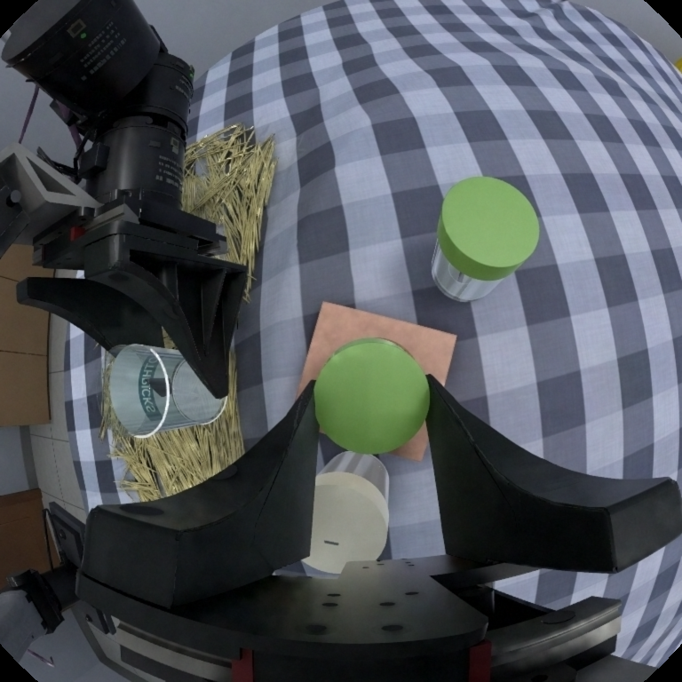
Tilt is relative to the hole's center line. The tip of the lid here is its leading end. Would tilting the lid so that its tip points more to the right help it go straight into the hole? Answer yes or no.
yes
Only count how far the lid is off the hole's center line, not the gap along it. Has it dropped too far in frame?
Yes
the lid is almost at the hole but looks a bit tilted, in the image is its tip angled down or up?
its tip is angled up.
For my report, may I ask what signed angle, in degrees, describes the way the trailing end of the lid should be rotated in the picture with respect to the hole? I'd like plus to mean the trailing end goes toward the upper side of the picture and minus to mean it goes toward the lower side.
+12°
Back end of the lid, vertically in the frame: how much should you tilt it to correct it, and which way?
12°, up
